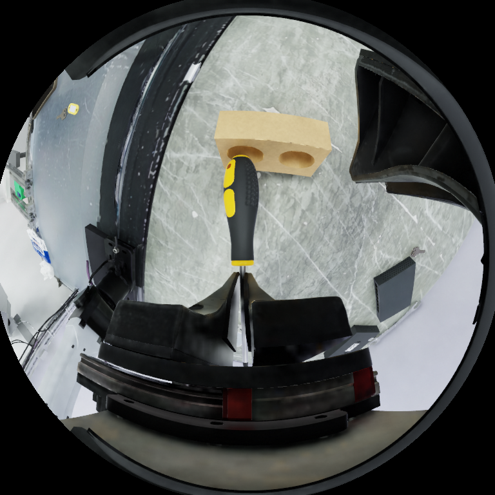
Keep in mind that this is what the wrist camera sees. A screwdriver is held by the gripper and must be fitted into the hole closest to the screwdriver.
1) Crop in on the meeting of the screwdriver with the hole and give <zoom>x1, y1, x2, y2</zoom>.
<zoom>160, 100, 330, 270</zoom>
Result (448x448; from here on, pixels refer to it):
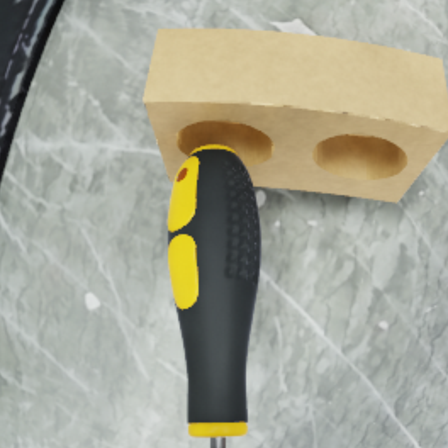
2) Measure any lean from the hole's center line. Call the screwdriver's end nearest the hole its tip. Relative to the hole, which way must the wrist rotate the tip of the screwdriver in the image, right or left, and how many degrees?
Right, 5.4 degrees
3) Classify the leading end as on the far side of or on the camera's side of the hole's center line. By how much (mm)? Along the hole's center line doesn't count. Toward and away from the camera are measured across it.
1.8 mm to the far side
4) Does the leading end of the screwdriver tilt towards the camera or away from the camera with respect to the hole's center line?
away
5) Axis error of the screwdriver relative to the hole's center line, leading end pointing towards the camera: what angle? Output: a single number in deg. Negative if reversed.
-4.7
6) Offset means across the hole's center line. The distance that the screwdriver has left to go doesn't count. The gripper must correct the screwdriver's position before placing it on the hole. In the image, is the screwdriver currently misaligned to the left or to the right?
To the left
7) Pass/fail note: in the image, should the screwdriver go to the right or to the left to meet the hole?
To the right
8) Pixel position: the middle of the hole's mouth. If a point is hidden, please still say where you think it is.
[225, 145]
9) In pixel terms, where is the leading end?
[213, 155]
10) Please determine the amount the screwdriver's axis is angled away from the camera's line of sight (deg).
56.0
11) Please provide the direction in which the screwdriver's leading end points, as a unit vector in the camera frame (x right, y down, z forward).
[-0.02, -1.00, 0.09]
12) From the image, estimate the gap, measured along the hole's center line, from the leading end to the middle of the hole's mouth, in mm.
3.9
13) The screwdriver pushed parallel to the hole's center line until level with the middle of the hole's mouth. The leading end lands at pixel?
[214, 146]
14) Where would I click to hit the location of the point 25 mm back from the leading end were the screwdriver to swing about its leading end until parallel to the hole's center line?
[207, 216]
